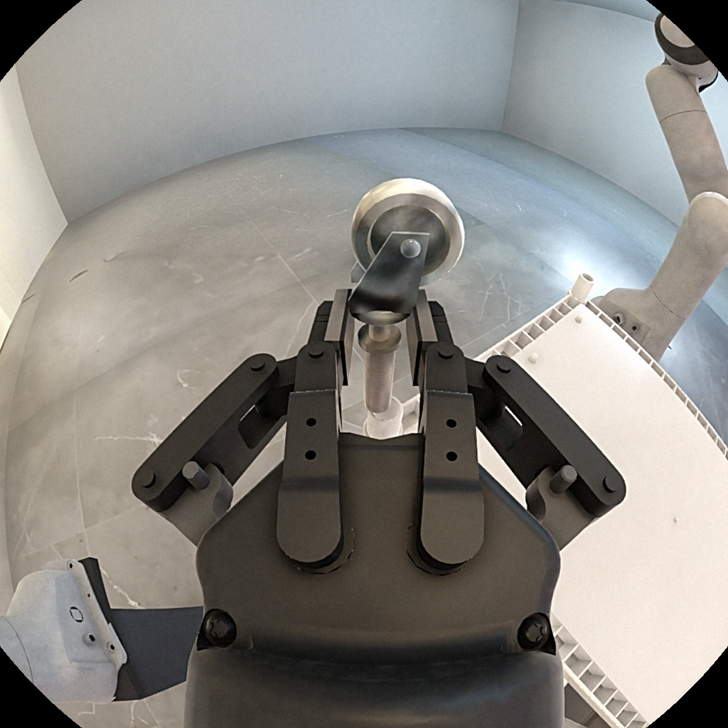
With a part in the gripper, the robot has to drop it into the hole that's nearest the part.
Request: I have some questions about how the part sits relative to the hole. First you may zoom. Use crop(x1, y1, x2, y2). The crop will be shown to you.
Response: crop(320, 340, 430, 450)
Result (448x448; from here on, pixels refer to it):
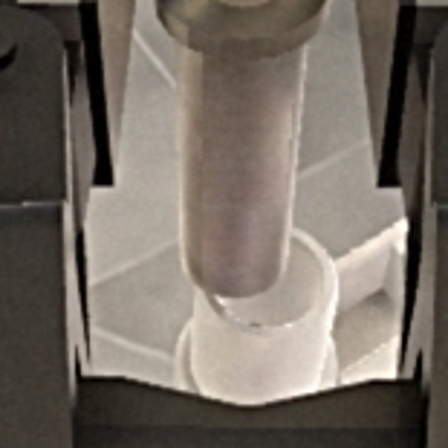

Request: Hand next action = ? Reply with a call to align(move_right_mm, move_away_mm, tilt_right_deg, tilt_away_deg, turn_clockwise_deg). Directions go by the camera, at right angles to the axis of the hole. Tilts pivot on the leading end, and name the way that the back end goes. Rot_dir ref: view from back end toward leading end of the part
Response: align(5.0, 0.7, 1, -4, 0)
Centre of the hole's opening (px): [268, 278]
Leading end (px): [234, 264]
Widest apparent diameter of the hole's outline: 108 px
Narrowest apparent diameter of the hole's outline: 93 px
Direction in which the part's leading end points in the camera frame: [0.00, 0.67, 0.74]
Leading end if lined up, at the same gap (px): [270, 264]
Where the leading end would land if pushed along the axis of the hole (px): [232, 278]
